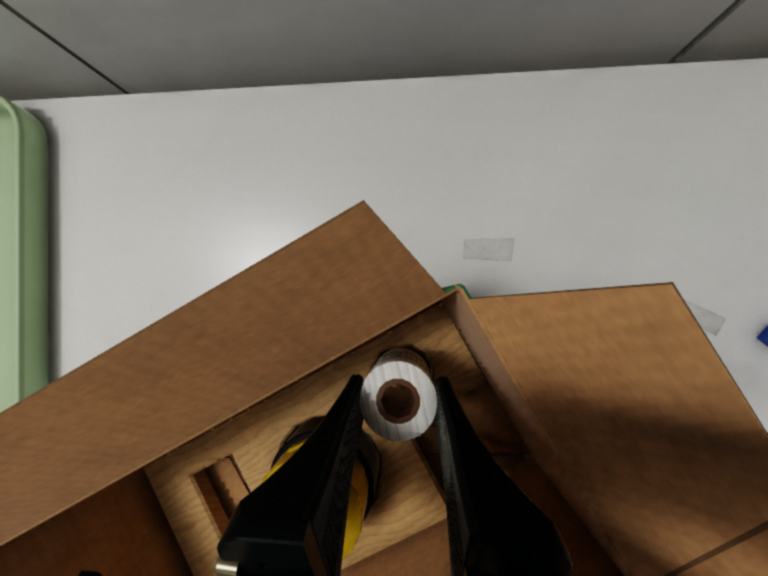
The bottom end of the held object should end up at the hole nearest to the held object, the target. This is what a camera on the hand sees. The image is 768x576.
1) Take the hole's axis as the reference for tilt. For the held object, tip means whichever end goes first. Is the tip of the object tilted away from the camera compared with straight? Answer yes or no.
yes
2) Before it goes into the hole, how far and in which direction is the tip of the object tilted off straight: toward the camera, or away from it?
3.6° away from the camera
